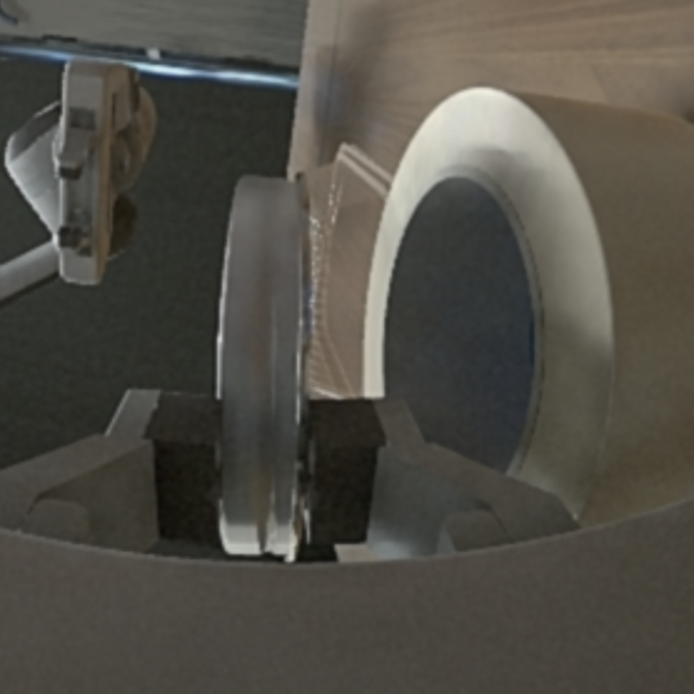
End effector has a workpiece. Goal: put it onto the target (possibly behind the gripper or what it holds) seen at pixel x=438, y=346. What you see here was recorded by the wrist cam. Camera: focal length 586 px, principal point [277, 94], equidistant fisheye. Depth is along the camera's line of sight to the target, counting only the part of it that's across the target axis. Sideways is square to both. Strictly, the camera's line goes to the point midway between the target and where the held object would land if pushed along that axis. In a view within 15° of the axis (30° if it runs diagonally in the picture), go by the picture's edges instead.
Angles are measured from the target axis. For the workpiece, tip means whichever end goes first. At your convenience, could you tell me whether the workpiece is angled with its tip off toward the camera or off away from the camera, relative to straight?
Toward

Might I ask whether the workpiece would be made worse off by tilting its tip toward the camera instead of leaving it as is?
Yes

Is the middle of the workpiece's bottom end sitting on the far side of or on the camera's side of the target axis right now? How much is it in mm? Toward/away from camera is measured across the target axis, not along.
far side, 6 mm
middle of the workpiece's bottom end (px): [297, 366]
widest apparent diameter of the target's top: 520 px
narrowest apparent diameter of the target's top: 244 px
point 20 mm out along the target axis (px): [353, 346]
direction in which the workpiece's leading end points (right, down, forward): [1.00, 0.04, 0.01]
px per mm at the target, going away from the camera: 1.8
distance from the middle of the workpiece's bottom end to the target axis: 7 mm
